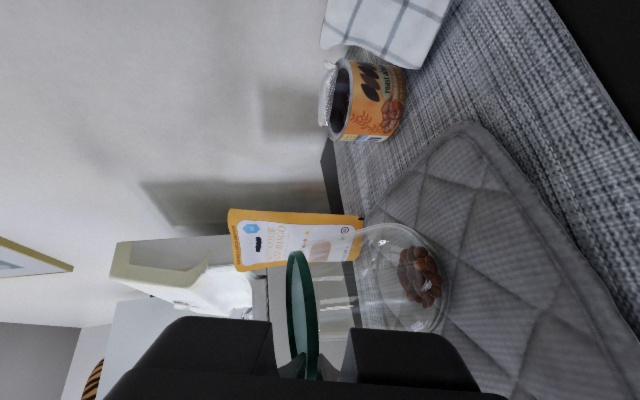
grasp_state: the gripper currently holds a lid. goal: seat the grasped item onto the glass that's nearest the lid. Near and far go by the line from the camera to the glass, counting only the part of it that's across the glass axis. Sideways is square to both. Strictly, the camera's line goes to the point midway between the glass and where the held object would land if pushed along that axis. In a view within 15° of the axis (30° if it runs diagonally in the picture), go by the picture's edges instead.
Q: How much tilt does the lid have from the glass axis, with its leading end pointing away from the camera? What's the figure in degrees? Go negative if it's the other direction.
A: 1

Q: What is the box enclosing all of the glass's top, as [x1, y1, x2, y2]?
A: [298, 242, 319, 343]

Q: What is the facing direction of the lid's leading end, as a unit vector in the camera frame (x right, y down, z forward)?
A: [0.96, -0.01, 0.27]

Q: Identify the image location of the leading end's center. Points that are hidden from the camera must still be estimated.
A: x=302, y=312

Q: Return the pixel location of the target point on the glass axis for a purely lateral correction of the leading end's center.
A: x=301, y=290

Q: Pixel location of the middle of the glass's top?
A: x=306, y=289

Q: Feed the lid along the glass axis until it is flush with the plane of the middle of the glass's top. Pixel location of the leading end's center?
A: x=307, y=311

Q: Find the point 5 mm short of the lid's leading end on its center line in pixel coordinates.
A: x=295, y=313

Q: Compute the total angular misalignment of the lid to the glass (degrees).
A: 1
